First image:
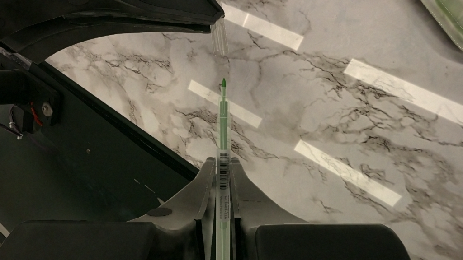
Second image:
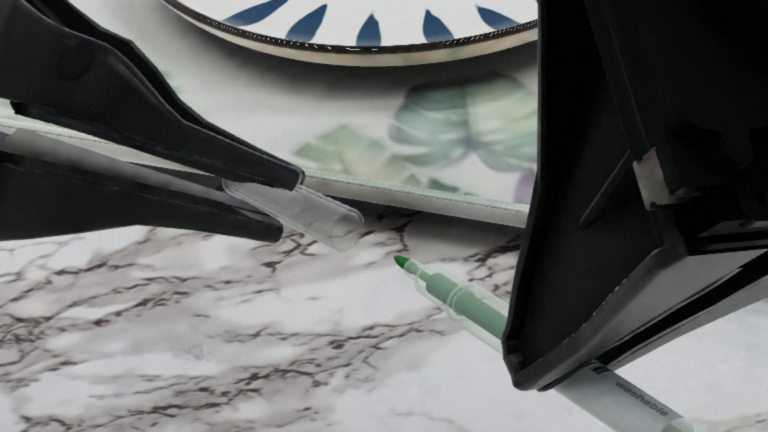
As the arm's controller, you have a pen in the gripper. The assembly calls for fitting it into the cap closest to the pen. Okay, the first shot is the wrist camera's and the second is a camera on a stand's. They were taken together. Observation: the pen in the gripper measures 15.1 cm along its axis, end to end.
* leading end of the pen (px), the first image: [224, 77]
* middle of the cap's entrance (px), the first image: [221, 53]
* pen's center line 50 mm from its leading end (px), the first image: [223, 151]
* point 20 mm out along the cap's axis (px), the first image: [225, 82]
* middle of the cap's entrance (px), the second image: [347, 230]
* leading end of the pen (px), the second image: [394, 256]
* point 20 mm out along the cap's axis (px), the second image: [406, 259]
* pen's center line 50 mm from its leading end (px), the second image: [527, 344]
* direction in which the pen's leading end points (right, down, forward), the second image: [-0.55, -0.35, 0.76]
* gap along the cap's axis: 16.7 mm
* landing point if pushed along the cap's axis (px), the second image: [345, 232]
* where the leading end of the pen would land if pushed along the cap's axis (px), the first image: [220, 53]

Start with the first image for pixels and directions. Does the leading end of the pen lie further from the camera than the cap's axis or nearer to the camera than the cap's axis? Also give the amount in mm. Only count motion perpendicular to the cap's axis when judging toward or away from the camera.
further, 0.3 mm

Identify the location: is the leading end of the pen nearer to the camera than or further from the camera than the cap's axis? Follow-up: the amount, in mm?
further, 0.3 mm

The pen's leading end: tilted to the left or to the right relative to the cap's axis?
right

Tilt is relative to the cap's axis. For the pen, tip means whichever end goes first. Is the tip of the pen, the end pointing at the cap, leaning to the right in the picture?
Yes

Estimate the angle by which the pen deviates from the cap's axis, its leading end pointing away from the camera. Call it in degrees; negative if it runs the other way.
-1.3

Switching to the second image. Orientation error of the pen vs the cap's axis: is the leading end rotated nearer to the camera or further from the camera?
further

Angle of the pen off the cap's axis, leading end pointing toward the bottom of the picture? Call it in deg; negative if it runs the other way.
-4.7
